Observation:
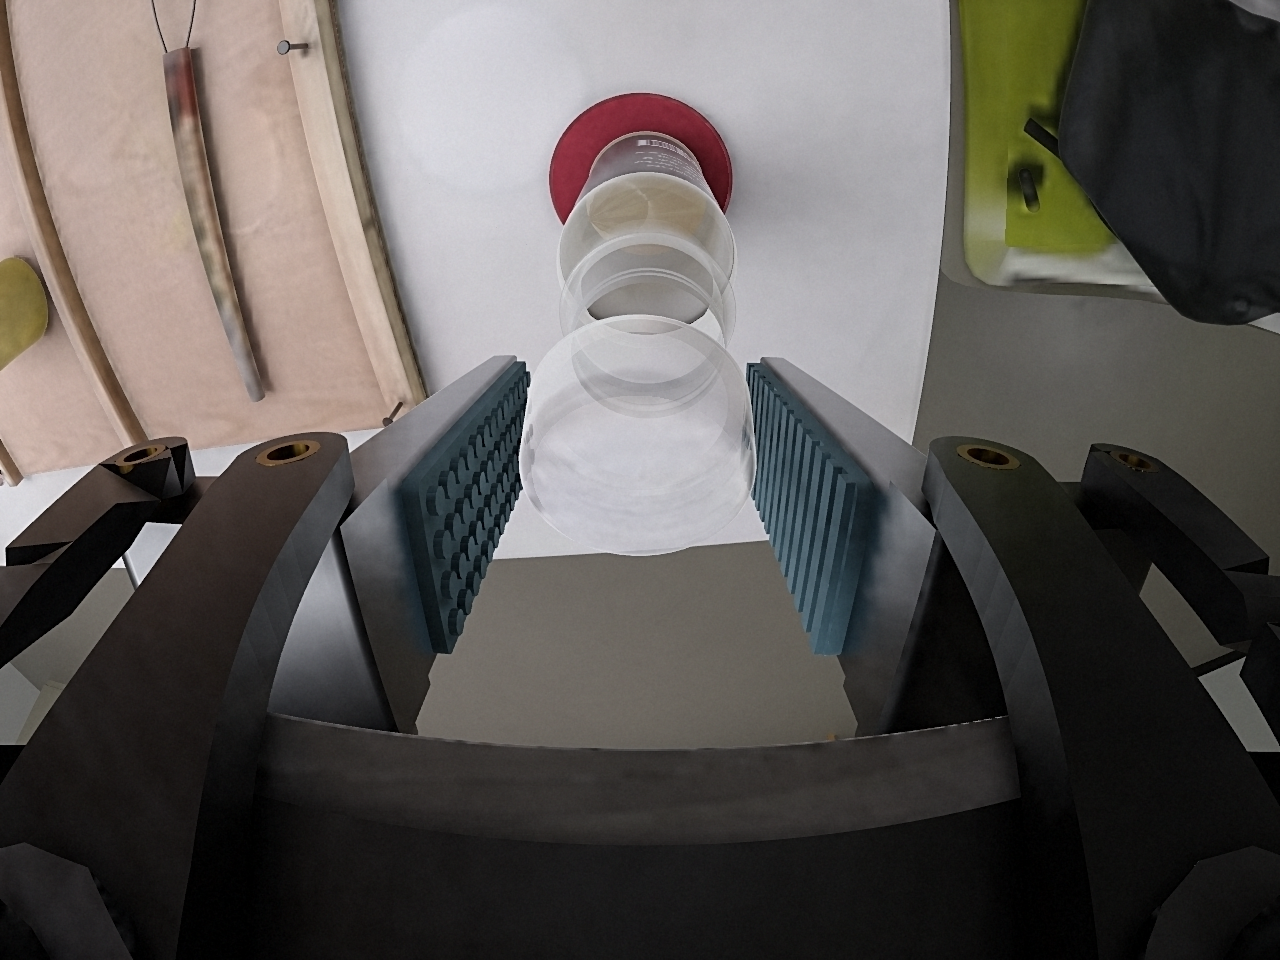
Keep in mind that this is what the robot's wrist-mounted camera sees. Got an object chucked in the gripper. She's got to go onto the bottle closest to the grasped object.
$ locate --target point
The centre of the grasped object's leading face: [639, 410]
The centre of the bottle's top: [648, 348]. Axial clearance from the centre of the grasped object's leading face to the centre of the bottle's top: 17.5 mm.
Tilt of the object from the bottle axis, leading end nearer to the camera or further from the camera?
Nearer
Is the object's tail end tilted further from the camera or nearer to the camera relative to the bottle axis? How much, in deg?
Further, 3.2°
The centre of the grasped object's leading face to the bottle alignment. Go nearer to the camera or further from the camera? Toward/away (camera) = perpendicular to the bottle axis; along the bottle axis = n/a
Nearer
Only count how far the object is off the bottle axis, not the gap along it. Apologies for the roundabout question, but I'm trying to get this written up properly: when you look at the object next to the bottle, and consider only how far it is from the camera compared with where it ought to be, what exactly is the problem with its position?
It's too far from the camera
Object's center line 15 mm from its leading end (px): [637, 461]
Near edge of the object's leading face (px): [638, 310]
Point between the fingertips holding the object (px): [638, 415]
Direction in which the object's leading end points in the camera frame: [0.01, -0.68, 0.73]
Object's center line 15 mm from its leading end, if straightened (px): [638, 458]
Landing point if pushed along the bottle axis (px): [639, 366]
